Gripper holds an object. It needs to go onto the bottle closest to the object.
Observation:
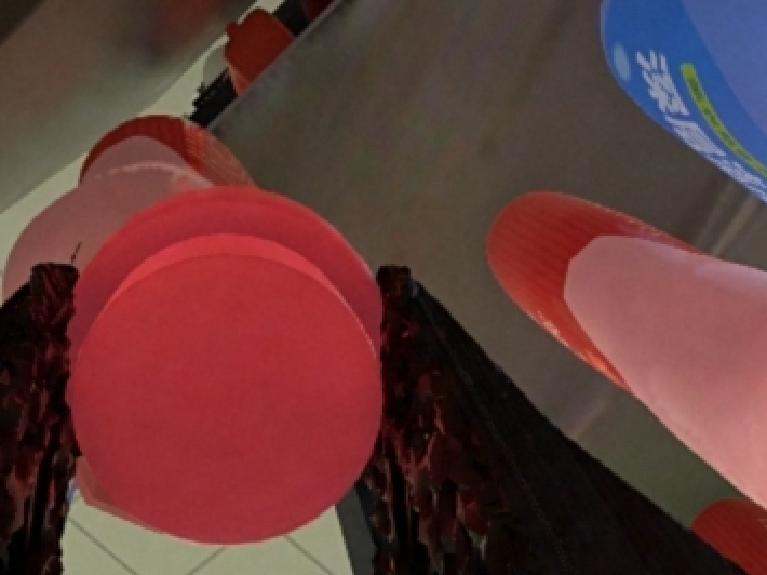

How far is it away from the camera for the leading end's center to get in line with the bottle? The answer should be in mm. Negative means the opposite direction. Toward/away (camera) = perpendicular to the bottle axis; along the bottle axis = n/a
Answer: +19.2
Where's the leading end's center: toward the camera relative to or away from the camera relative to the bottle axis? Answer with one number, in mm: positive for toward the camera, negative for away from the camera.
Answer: +19.2
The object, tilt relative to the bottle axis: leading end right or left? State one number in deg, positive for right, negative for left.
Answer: +1
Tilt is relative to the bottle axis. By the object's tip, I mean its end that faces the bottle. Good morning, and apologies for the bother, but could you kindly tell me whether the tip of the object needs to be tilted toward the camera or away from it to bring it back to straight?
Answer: Toward
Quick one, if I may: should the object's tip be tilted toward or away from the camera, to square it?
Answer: Toward
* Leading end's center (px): (225, 340)
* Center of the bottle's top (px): (163, 439)
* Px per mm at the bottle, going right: 7.3
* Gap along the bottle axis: 13.2 mm
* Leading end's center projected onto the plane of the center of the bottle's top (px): (224, 309)
